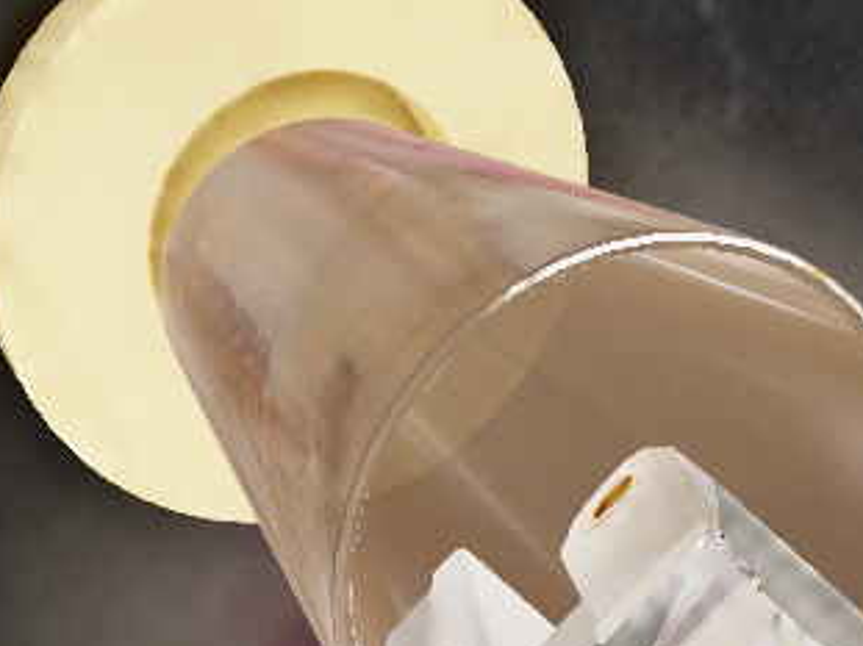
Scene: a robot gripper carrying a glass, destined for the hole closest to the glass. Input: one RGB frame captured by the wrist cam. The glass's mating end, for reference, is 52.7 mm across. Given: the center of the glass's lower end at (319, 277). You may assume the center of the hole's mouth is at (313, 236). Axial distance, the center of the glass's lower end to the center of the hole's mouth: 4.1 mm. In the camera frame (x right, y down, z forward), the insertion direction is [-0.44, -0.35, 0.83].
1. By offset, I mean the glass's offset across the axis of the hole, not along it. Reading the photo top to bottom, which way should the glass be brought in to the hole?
Toward the top

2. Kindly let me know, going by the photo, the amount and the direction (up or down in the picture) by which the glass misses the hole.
Down, 5.3 mm

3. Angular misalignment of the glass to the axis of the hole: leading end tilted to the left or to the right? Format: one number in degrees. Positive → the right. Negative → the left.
5

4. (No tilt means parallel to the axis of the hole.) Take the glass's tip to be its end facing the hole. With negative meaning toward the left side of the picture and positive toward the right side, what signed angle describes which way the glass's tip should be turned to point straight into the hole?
-5°

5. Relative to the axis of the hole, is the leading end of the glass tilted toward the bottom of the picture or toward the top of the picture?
down
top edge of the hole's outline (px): (308, 69)
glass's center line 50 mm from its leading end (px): (430, 370)
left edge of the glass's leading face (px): (159, 300)
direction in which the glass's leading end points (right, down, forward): [-0.36, -0.27, 0.89]
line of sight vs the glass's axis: 22°
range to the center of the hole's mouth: 26.8 cm
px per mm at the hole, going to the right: 6.0
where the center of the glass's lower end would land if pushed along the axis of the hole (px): (309, 269)
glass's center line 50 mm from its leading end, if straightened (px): (459, 398)
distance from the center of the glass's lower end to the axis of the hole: 5.4 mm
